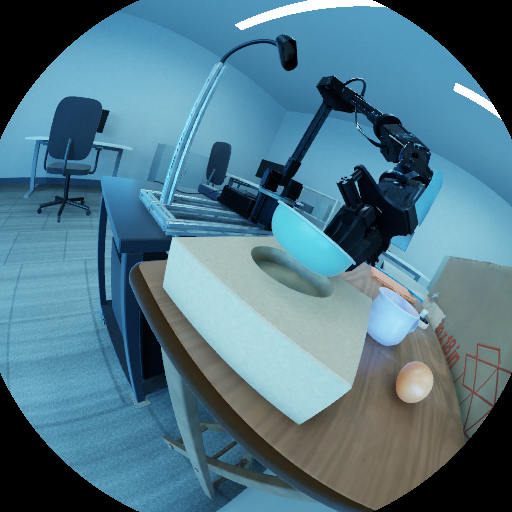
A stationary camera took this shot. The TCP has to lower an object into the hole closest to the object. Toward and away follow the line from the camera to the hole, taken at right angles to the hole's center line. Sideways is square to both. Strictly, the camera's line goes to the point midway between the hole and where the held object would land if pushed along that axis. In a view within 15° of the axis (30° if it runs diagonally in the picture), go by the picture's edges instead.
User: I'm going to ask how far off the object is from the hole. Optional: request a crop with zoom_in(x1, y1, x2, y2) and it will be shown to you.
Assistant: zoom_in(220, 160, 390, 330)
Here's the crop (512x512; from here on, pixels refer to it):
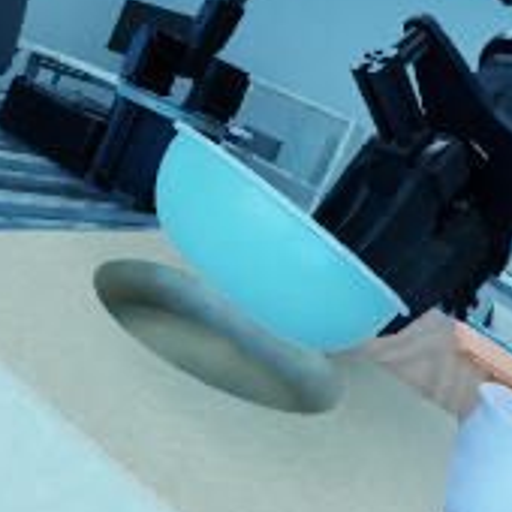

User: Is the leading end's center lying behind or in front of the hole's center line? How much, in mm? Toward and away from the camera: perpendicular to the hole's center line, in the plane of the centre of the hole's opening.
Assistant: Can't tell exactly from this view: somewhere between 0.0 mm and 10.0 mm behind. I'd look again from closer, or from another side.

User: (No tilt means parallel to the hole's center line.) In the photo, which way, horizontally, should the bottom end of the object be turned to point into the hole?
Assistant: Right

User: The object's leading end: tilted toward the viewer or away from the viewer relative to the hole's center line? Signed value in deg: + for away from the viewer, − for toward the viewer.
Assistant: -8

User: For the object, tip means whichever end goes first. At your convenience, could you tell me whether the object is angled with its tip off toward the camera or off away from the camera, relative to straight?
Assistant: Toward
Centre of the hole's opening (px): (222, 327)
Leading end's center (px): (233, 290)
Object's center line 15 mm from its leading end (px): (272, 242)
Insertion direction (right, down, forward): [-0.37, 0.86, 0.35]
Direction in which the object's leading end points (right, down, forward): [-0.59, 0.76, 0.26]
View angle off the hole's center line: 71°
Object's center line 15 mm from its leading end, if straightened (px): (260, 236)
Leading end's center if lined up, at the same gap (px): (238, 296)
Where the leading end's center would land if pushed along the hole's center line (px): (218, 320)
